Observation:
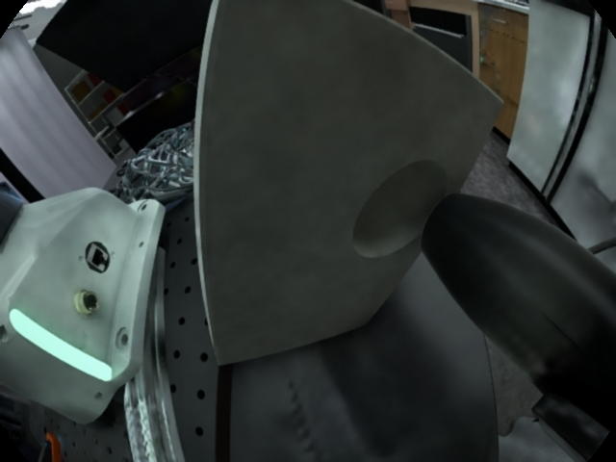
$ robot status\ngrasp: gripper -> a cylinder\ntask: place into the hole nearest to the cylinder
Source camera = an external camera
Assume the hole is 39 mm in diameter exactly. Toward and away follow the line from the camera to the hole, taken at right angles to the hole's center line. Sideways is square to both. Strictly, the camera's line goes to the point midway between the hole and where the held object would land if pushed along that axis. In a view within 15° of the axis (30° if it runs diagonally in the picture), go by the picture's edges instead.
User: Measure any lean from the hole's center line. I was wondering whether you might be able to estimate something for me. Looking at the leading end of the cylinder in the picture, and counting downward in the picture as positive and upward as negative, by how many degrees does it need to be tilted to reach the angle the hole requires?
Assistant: -10°
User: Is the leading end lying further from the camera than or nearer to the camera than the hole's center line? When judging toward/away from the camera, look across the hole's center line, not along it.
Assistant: further
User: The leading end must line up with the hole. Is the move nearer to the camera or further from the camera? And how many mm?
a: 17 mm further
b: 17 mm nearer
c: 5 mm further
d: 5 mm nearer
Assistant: b
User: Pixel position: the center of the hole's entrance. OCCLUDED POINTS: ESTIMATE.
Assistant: [404, 213]
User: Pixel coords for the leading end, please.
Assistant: [440, 222]
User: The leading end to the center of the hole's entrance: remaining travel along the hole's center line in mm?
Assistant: 4 mm
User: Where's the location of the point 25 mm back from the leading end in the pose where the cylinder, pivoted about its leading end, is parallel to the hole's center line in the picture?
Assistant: [487, 272]
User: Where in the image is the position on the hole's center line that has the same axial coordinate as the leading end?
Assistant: [412, 222]
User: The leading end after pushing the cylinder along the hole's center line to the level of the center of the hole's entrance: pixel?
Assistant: [433, 215]
